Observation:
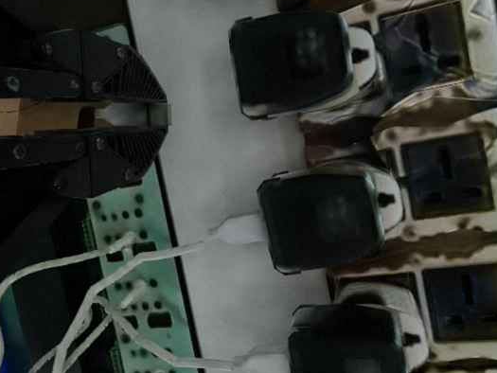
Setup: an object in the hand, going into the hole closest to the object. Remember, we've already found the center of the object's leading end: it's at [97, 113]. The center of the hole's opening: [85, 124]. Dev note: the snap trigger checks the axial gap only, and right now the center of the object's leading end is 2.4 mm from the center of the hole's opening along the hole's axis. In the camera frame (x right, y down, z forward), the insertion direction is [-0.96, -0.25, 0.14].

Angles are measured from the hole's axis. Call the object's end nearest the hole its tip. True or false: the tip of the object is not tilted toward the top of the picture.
True

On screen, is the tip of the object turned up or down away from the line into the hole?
down

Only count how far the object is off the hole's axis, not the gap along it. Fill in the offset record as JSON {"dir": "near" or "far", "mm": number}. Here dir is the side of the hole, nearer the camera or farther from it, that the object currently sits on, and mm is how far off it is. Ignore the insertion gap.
{"dir": "far", "mm": 2.8}

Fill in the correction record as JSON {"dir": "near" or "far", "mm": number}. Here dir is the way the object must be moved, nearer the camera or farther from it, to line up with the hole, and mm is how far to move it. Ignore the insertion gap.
{"dir": "near", "mm": 2.8}
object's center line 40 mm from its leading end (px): [164, 114]
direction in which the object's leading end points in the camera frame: [-0.99, -0.03, 0.12]
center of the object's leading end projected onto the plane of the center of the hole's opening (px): [93, 112]
